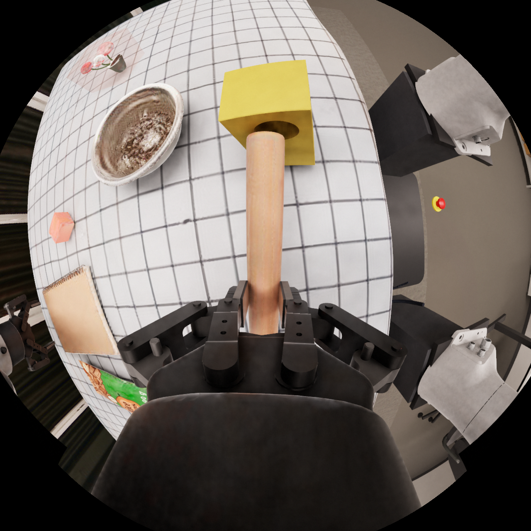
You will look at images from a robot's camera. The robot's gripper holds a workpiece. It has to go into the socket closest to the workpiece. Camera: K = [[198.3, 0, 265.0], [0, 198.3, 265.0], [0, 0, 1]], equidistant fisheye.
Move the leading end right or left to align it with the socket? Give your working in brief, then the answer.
Leading end at [265, 134], socket at [276, 131]
Gap along the axis ≈ 3.7 mm
Pushed straight in, it lands at [265, 130]
Its miss has a component of 10.9 px left
Scale that way ≈ 1.39 px/mm
Offset = 10.9 / 1.39 = 7.8 mm
Final answer: right

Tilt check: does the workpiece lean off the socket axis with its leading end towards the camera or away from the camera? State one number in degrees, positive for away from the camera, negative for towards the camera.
-12

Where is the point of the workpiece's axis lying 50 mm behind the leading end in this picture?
[264, 201]

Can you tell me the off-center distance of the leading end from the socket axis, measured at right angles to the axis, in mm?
7.9 mm
